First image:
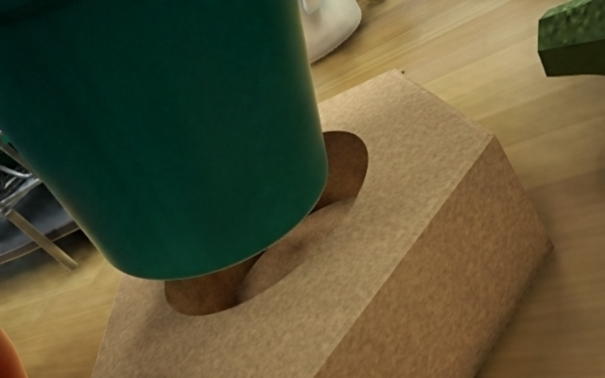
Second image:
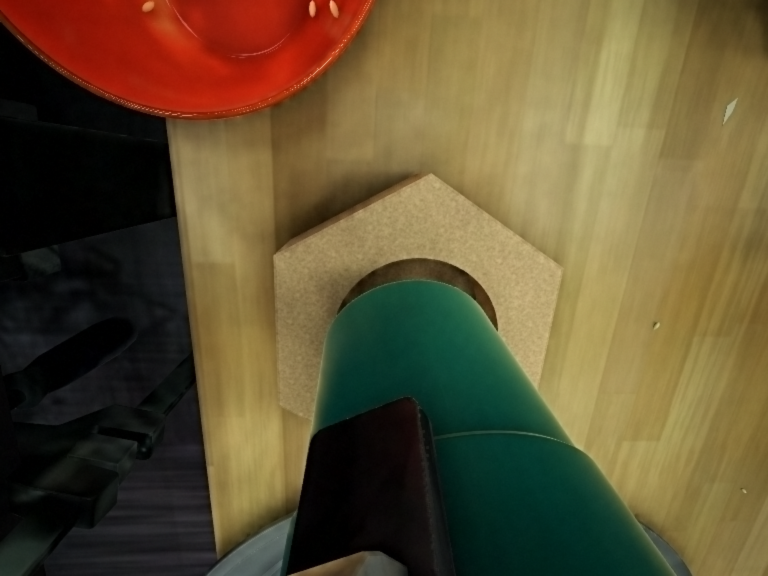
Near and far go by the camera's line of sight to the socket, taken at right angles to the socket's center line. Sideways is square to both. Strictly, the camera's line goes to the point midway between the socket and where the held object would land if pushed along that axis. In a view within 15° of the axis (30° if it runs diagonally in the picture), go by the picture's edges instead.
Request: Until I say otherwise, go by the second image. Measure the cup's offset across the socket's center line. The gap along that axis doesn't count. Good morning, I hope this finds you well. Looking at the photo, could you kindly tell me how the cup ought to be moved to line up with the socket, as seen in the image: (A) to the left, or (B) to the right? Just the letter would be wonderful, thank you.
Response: B
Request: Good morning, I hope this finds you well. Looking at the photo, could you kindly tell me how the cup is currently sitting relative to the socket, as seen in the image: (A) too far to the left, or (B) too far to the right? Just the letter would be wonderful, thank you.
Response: A
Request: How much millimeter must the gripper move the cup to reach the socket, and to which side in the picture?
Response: 4 mm to the right
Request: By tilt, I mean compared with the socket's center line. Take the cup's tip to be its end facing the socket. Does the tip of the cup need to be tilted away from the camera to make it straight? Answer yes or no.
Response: yes
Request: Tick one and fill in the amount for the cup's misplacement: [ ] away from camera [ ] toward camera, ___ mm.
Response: Toward camera, 5 mm
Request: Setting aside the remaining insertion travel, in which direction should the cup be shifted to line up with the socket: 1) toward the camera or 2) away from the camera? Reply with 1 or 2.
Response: 2
